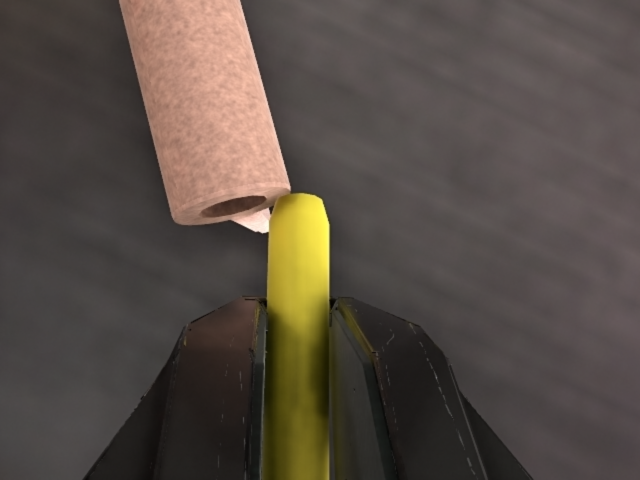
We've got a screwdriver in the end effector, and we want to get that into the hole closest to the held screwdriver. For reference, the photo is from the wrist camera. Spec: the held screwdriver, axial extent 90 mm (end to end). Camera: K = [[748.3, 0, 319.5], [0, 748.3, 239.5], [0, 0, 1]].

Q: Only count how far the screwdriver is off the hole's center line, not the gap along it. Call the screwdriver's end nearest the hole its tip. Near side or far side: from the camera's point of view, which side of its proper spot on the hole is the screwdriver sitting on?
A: Far side
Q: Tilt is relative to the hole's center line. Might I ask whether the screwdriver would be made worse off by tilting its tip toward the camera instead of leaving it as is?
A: No
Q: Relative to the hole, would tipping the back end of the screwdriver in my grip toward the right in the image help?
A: Yes
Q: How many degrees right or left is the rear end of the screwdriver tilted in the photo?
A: 15° left.
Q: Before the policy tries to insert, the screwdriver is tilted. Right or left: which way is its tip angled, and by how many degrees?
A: Right, 15 degrees
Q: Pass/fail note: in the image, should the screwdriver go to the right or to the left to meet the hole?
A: To the left
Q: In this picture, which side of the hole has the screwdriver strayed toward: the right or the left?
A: It has strayed toward the right.
